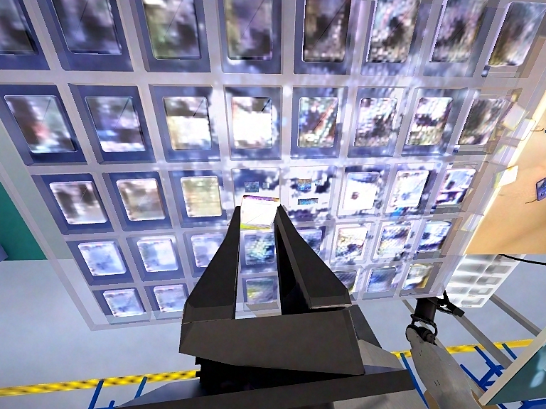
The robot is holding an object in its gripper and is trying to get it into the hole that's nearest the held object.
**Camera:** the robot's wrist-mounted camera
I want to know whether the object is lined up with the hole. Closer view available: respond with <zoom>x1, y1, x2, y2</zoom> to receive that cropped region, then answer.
<zoom>180, 120, 320, 260</zoom>
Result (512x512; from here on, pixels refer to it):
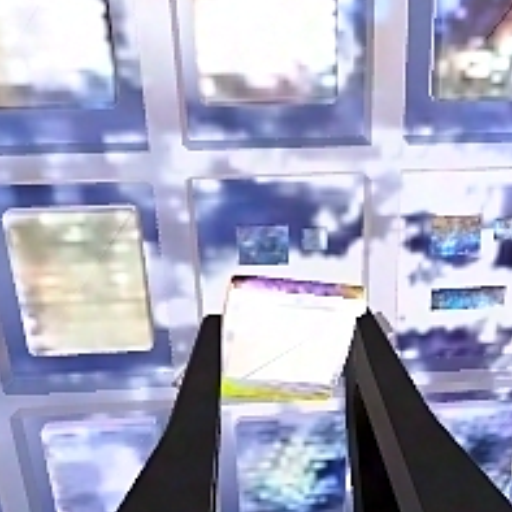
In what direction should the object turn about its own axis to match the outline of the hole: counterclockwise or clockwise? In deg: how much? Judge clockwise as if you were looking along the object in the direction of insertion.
11 deg counterclockwise
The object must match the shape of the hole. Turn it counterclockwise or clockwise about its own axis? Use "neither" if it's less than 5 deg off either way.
counterclockwise
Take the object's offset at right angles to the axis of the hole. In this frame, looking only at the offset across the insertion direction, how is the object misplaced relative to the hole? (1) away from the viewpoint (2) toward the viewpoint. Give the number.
1
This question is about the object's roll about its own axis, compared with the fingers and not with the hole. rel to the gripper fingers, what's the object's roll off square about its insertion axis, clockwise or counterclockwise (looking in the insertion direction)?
clockwise
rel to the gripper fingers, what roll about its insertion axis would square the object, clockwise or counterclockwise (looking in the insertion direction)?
counterclockwise
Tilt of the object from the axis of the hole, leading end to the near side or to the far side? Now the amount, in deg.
22 deg to the near side
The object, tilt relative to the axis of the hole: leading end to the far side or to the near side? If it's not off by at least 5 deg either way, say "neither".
near side
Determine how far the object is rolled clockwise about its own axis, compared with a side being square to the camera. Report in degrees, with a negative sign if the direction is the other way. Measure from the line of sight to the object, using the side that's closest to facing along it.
14
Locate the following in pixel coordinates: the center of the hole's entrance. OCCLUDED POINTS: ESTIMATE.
[283, 285]
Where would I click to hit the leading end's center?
[283, 332]
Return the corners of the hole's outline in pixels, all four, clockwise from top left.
[185, 179], [371, 173], [367, 375], [203, 385]
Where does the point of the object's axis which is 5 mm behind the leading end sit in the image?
[285, 351]
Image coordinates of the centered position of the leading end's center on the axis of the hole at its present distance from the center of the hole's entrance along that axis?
[285, 302]
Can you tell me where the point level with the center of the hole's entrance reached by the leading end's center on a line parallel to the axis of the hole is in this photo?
[281, 314]
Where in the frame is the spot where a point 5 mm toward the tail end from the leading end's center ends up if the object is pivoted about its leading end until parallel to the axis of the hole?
[284, 344]
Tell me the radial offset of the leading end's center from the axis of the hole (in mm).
7
